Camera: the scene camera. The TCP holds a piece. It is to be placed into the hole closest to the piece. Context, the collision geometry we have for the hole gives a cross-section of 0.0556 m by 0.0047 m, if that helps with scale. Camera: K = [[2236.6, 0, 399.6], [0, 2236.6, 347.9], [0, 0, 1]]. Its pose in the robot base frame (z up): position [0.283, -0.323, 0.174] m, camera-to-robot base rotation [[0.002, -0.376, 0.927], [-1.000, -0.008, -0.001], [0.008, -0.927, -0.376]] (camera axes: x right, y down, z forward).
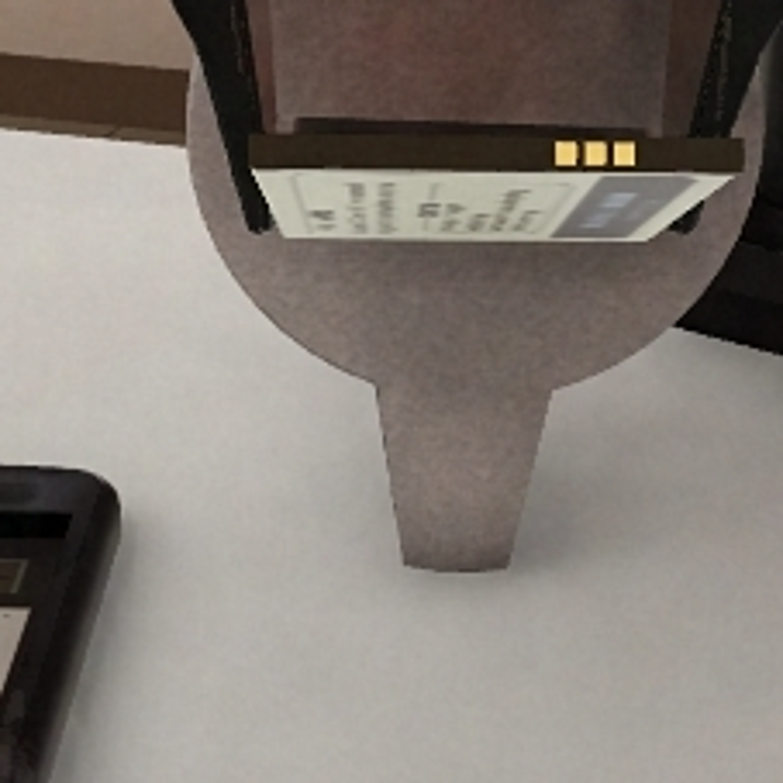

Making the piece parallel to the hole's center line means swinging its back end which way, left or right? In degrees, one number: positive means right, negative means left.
-3
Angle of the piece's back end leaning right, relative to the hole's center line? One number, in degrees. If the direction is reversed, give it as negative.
3
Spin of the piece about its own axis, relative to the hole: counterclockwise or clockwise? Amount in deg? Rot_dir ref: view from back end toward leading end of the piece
1 degree counterclockwise
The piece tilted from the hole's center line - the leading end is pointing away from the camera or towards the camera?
away
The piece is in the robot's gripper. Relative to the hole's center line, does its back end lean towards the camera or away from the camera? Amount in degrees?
24 degrees towards
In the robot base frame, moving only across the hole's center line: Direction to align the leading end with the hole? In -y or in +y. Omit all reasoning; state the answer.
-y
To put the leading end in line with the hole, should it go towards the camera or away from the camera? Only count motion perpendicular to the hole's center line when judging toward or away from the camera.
towards
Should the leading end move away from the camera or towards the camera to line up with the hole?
towards
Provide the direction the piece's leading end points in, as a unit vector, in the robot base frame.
[0.91, 0.01, -0.41]
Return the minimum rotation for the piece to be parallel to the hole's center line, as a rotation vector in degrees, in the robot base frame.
[0, -24, -1]
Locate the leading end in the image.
(466, 226)
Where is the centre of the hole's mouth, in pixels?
(474, 137)
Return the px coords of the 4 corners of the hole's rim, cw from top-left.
(292, 116), (657, 128), (655, 158), (291, 146)
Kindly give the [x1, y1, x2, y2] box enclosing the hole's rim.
[291, 116, 657, 158]
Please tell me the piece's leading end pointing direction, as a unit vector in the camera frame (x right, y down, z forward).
[-0.01, 0.04, 1.00]
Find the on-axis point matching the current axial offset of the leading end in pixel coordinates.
(475, 159)
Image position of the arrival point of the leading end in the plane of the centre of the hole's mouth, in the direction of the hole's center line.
(465, 202)
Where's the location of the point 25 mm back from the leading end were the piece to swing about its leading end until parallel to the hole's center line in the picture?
(467, 285)
